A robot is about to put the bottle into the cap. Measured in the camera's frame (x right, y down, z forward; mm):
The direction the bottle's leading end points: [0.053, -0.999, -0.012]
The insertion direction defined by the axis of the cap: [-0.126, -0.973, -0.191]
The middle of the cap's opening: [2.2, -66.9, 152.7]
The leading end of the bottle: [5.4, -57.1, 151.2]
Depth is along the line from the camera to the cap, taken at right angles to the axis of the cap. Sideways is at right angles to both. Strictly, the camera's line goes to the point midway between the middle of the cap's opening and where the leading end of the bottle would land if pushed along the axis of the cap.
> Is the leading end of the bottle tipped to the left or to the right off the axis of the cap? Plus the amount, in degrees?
10° right

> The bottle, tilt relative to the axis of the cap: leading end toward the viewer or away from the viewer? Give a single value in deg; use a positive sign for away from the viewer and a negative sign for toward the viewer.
11

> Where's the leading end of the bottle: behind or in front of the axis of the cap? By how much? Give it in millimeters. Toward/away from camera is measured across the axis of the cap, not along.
3 mm in front
